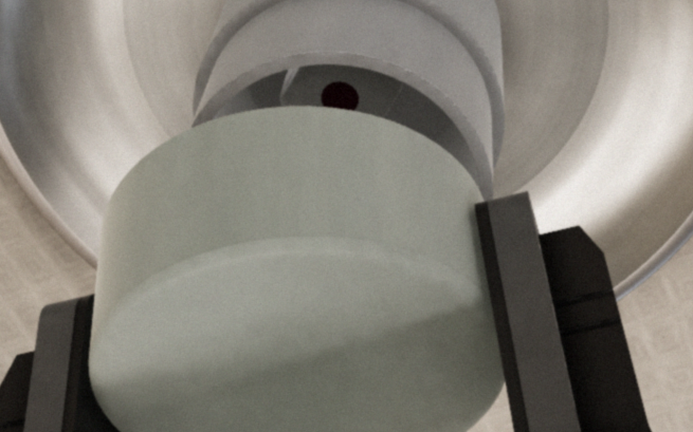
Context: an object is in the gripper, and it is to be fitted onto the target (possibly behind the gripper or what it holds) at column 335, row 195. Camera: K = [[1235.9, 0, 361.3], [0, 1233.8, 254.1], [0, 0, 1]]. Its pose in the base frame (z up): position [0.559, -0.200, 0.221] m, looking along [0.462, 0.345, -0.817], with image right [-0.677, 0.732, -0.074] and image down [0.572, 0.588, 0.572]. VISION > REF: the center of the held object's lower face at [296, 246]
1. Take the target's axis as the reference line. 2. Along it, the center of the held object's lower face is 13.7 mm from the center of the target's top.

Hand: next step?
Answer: Swing the object's rear end 10° to the left and 13° nearer to the camera, pivoting on its leading end. Shift the object 3.9 mm to the right. Then push it straight on.
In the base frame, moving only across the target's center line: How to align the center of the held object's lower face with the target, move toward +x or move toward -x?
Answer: -x
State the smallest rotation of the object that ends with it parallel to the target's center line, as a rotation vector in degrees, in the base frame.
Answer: [16, -6, 0]
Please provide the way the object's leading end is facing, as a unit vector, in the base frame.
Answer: [-0.09, -0.27, -0.96]
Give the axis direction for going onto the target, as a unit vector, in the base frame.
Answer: [0.00, 0.00, -1.00]
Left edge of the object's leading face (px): [100, 236]
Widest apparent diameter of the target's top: 315 px
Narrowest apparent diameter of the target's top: 263 px
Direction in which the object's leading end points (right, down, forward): [-0.07, -0.76, 0.64]
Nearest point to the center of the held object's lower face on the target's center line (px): [325, 249]
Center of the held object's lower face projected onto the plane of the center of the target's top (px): [308, 192]
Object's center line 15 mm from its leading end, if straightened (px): [282, 314]
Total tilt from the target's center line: 17°
